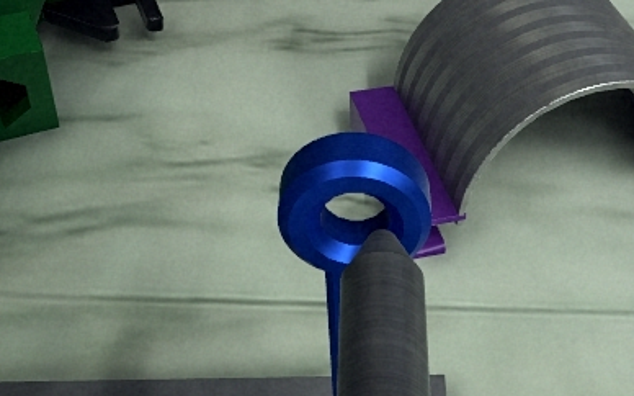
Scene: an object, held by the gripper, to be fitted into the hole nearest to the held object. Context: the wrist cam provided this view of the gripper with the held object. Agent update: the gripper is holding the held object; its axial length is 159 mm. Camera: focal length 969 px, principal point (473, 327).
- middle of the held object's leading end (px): (382, 238)
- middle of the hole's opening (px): (355, 228)
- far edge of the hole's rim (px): (355, 262)
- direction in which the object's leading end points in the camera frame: [-0.07, -0.73, 0.68]
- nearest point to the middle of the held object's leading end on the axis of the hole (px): (354, 328)
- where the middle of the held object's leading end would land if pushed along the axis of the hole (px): (379, 139)
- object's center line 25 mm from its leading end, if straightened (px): (384, 366)

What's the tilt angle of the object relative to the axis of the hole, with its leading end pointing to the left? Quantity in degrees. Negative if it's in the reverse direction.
0

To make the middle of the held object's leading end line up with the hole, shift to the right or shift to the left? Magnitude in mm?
left, 4.4 mm

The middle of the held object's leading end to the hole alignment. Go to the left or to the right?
left

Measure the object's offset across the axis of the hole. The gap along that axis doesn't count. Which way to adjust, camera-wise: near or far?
Far.

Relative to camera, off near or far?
Near

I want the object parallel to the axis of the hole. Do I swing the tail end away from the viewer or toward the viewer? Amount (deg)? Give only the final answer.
0 degrees
